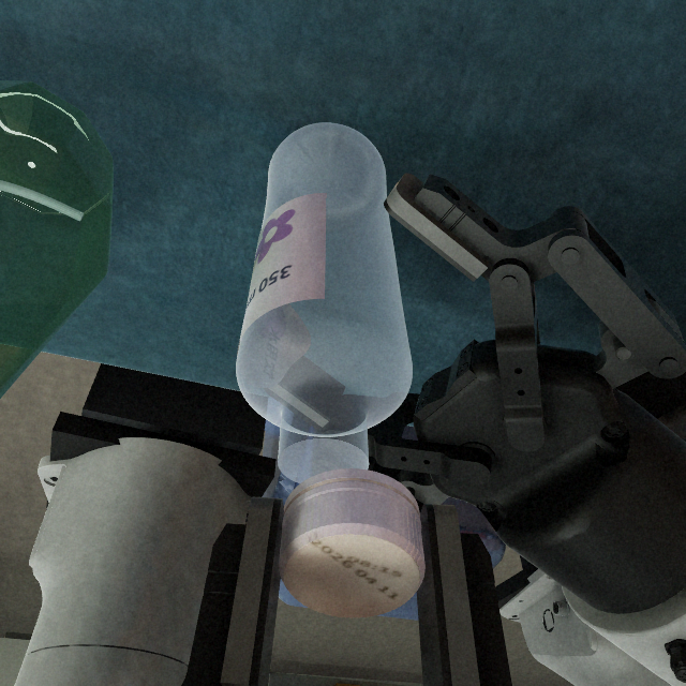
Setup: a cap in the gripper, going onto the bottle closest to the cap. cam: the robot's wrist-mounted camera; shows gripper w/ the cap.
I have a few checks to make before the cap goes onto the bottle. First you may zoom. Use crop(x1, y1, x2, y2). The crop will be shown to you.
crop(240, 290, 520, 570)
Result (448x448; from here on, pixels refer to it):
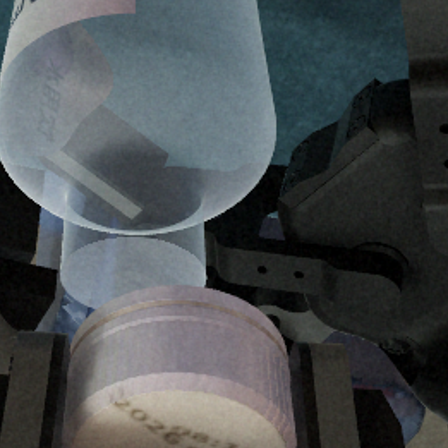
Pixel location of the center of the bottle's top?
[133, 278]
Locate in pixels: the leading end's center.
[178, 361]
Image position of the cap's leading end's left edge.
[69, 359]
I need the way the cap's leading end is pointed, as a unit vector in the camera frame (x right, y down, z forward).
[0.02, -0.54, 0.84]
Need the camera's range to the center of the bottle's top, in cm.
15.7 cm
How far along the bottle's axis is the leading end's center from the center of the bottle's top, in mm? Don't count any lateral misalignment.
18.8 mm
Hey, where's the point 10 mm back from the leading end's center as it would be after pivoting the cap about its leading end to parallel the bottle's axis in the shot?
[178, 427]
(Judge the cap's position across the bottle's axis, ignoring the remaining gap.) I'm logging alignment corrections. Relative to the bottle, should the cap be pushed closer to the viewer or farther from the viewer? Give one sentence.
It should be pushed farther from the viewer.
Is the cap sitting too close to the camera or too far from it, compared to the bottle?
Too close
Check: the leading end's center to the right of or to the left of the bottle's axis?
Right
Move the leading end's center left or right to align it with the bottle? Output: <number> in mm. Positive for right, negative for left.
-7.4
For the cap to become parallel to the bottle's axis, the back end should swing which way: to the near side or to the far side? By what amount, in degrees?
13° to the far side
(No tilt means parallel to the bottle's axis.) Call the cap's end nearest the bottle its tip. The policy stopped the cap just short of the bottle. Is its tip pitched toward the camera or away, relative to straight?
Its tip is pitched away from the camera.
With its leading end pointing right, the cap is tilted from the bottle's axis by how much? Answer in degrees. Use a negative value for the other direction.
1
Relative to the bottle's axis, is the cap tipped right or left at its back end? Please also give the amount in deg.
1° left
